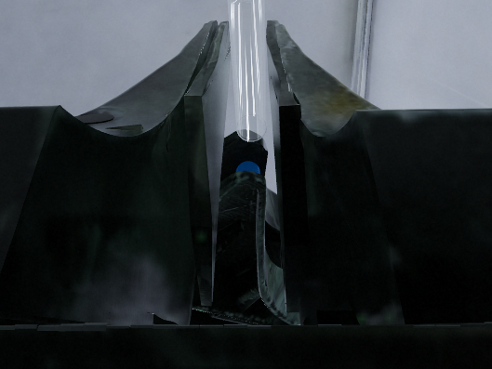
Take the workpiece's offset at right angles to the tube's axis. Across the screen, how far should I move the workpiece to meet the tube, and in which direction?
2 mm to the right
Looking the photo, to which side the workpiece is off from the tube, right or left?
Left
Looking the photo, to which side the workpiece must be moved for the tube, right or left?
Right
